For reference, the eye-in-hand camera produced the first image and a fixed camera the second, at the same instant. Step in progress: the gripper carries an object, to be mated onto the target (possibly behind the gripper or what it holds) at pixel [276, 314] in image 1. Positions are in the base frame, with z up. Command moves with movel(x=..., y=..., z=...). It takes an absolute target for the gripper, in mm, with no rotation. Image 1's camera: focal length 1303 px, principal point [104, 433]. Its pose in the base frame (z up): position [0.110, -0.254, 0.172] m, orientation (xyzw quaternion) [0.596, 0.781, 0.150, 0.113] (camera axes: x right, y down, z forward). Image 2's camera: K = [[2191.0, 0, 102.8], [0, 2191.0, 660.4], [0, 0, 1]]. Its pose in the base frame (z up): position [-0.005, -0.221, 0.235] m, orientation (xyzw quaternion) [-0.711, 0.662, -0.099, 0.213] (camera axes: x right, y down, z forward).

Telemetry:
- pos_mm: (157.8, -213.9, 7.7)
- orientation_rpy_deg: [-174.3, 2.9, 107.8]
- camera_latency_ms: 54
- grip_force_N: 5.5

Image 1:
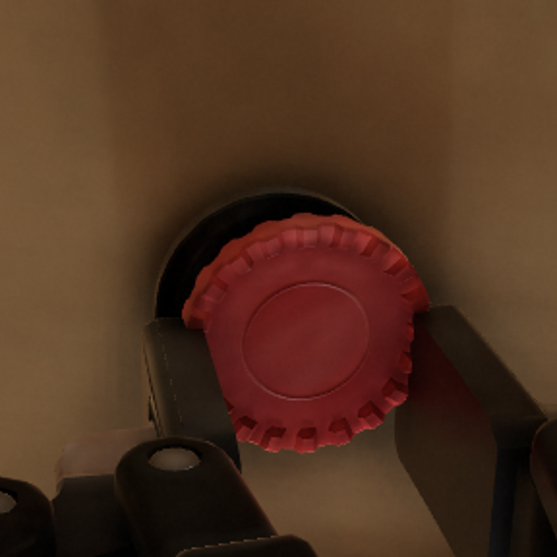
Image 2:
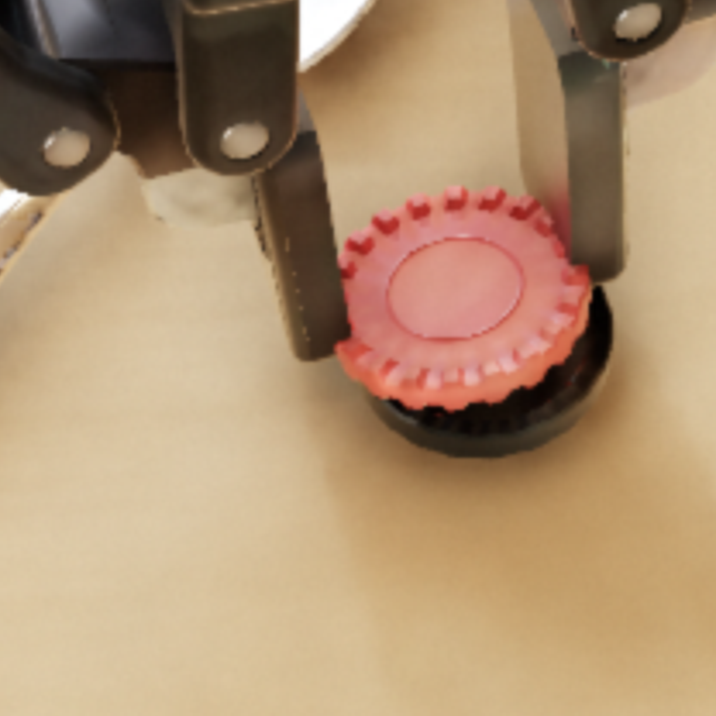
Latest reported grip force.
5.5 N
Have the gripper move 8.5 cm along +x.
movel(x=242.8, y=-213.9, z=7.7)
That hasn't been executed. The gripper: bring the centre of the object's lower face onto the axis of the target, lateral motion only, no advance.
movel(x=157.6, y=-216.8, z=7.7)
